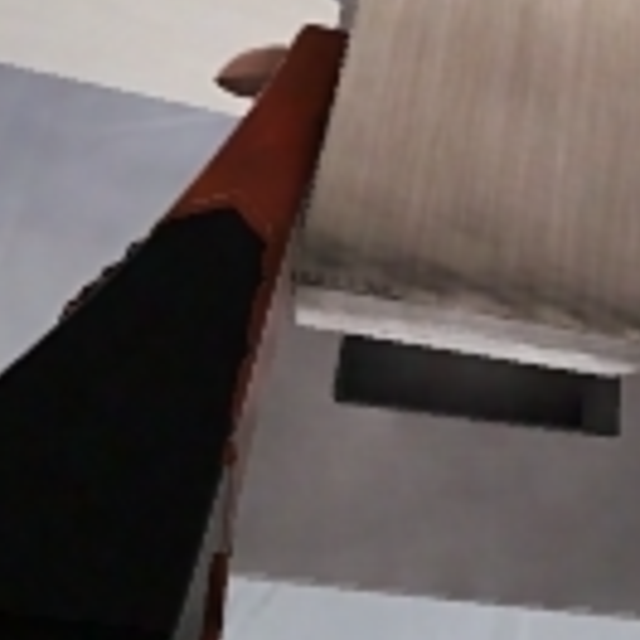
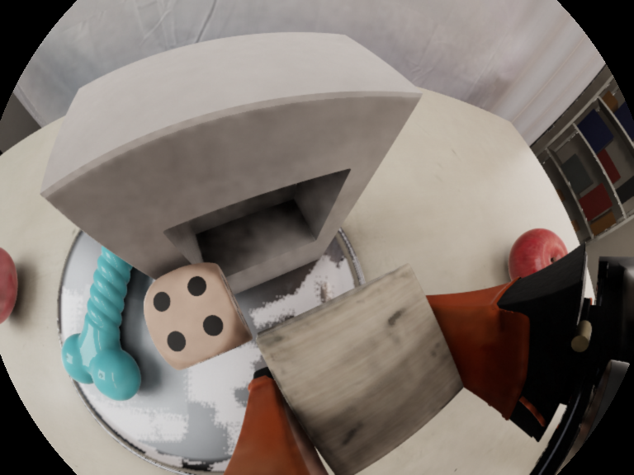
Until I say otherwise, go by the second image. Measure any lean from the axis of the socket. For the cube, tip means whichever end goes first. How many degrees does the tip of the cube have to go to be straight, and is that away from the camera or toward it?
3°, away from the camera
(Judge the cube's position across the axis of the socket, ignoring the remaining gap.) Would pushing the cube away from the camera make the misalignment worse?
Yes
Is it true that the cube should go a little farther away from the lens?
No
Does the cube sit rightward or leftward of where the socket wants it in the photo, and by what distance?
Rightward, 6.8 mm
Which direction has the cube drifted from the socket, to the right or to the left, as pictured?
It has drifted to the right.
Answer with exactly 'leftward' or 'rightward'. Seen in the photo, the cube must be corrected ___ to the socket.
leftward
